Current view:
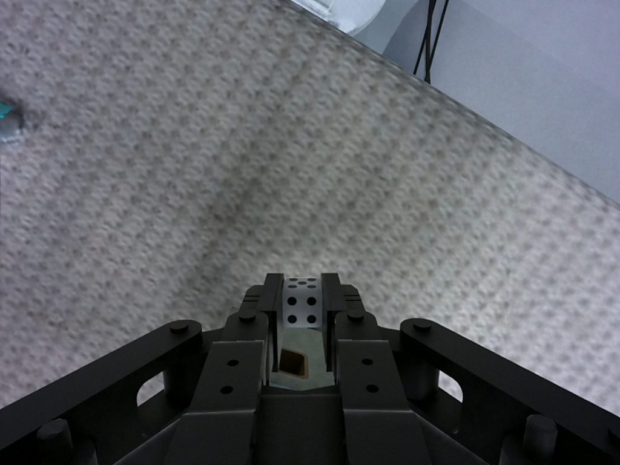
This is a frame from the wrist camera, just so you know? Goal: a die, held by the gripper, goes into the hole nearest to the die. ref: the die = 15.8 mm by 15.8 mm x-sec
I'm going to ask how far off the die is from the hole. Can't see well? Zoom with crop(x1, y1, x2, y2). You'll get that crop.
crop(180, 240, 400, 460)
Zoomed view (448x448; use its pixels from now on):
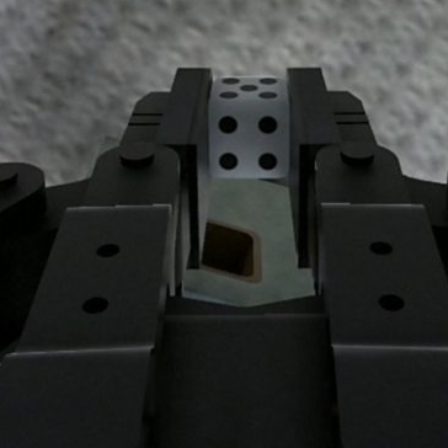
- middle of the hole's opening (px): (209, 243)
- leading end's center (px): (249, 162)
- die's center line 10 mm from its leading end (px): (249, 115)
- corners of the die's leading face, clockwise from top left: (213, 145), (287, 145), (289, 181), (207, 181)
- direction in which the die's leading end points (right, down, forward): [0.00, 0.97, 0.24]
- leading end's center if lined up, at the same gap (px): (240, 145)
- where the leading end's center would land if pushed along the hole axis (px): (216, 265)
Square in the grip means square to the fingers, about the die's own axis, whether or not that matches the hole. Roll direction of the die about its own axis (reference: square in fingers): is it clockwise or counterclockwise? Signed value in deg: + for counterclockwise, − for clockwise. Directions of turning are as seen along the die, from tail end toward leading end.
-1
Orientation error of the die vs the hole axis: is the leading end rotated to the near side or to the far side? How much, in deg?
8° to the far side
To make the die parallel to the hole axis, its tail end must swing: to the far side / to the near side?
far side
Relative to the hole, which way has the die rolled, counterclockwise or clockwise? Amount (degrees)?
1° clockwise
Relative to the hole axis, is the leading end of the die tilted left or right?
right
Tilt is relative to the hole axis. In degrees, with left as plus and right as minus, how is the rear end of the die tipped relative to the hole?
+17°
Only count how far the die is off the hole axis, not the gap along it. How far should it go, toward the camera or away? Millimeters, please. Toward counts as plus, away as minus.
-8.0 mm
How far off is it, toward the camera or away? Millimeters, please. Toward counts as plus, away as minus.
+8.0 mm
